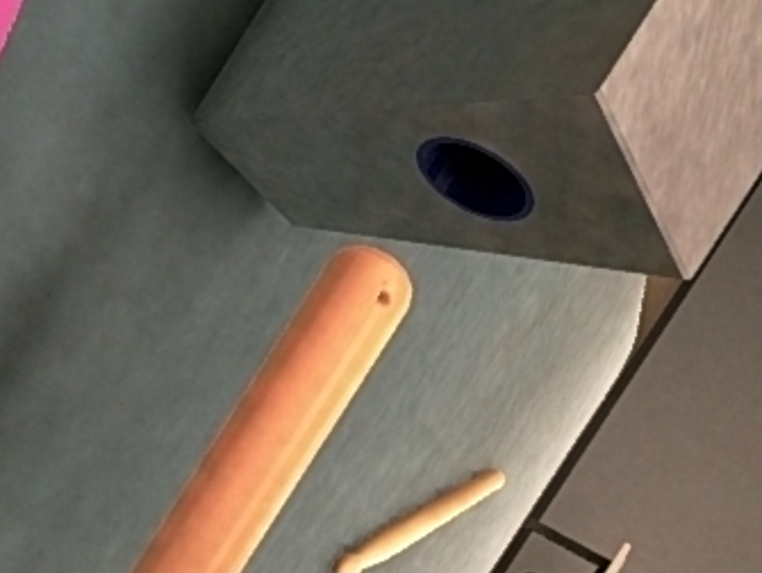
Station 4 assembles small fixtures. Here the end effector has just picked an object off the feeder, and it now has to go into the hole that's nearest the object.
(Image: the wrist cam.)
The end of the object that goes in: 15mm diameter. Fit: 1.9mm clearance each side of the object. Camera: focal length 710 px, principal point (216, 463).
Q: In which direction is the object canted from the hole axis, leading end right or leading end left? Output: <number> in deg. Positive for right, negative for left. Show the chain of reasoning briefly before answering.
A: Leading end at (384, 258)
50 mm back along its center line: (217, 520)
If it were straight, that would be at (217, 520)
The difference has a component of 0.7 px right
At about 6.16 px/mm, that's 0.7 / 6.16 = 0.1 mm
Its rear end leans asin(0.1 / 50) = 0° that way
So: 0
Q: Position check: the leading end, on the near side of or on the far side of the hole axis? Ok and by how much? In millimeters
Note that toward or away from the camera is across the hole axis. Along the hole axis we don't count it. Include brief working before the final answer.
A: Leading end at (384, 258), hole at (473, 181)
Gap along the axis ≈ 20.6 mm
Pushed straight in, it lands at (454, 148)
Its miss has a component of 18.5 px to the near side
Scale that way ≈ 3.13 px/mm
Offset = 18.5 / 3.13 = 5.9 mm
So: near side, 5.9 mm
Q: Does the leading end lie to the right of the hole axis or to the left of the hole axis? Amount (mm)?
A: left, 5.5 mm
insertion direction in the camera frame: [0.54, -0.84, -0.03]
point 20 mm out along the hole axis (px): (408, 282)
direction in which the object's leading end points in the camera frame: [0.53, -0.84, -0.02]
